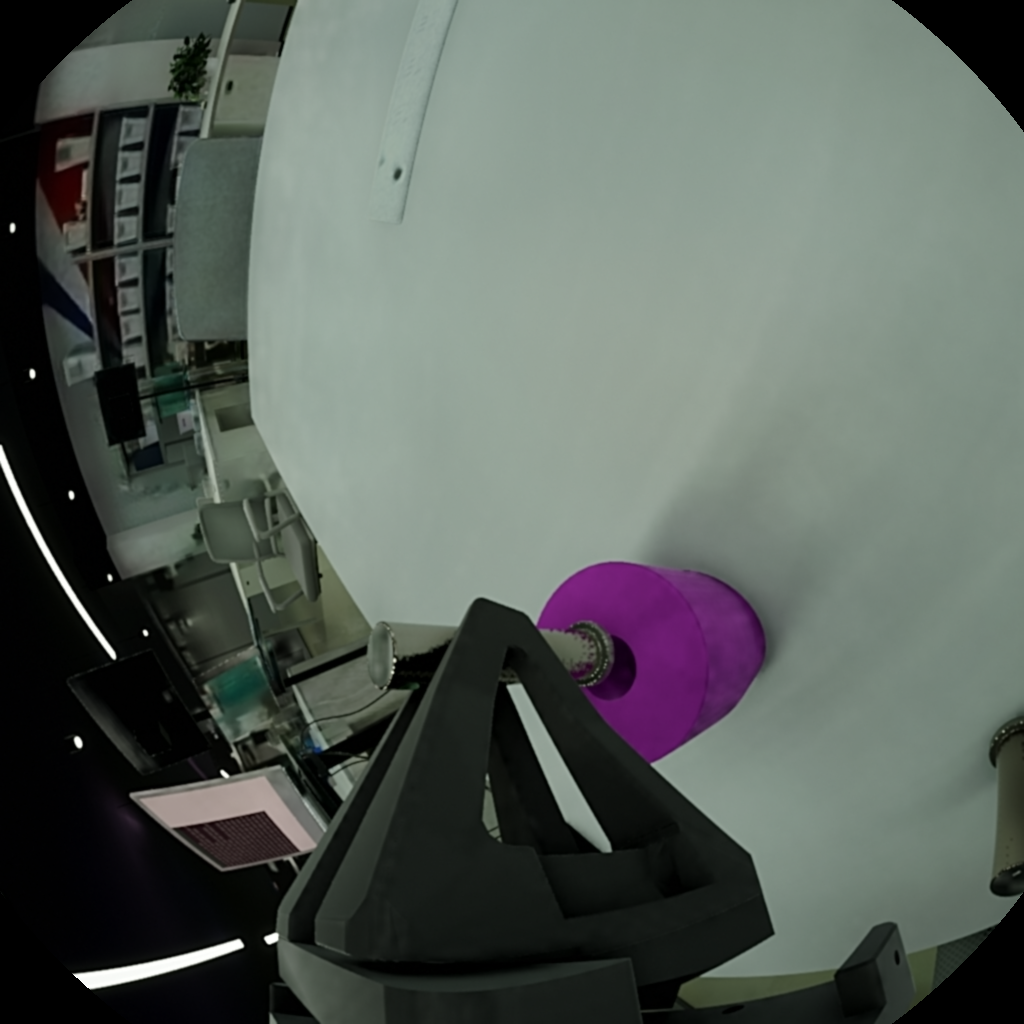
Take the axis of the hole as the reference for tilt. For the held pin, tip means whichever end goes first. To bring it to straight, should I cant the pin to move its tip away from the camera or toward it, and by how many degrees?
Tip away from the camera, 3°
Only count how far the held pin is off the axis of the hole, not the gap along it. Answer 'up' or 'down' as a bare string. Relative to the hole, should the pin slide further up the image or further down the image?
down
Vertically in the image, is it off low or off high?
High
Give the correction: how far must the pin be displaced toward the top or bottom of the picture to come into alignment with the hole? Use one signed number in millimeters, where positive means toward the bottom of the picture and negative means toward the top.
+5.3 mm
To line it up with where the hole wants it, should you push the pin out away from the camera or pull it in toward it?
Push out
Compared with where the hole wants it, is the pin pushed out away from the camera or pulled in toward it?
Pulled in
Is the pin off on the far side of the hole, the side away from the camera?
No
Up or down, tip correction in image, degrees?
Up 3°
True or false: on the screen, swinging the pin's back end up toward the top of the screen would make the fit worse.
True
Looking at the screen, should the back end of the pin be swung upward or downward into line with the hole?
downward
